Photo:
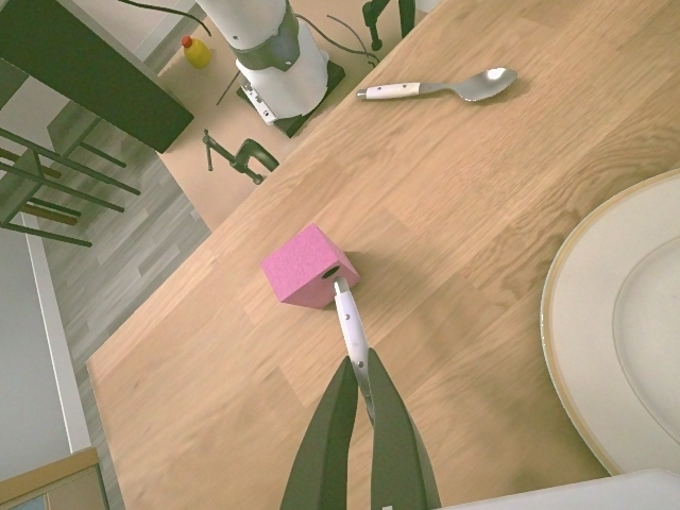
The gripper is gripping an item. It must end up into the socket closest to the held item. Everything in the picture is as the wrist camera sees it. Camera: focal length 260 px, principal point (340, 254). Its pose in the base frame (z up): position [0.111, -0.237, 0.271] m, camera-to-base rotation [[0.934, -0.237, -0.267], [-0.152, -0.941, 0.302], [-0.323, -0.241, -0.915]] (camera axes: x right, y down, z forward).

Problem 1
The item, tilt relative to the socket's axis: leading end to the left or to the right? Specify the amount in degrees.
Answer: right, 15°
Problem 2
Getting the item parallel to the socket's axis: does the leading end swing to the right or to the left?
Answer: left
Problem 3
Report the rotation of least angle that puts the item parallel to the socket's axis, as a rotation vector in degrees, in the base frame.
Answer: [4, 2, 15]
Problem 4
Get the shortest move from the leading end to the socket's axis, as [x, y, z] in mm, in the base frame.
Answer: [-1.9, -0.8, 3.0]
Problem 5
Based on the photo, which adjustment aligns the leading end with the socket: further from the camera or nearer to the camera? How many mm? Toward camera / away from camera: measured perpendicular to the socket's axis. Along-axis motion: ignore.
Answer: Can't tell exactly from this view: probably between 10 mm nearer and 0 mm. A closer look or another angle would help.
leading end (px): (337, 276)
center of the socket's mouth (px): (330, 272)
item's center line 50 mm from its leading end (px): (356, 339)
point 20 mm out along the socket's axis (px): (344, 293)
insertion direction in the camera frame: [-0.52, -0.76, 0.38]
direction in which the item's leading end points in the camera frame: [-0.27, -0.87, 0.41]
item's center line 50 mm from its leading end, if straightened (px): (373, 331)
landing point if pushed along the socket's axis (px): (334, 271)
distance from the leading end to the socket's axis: 4 mm
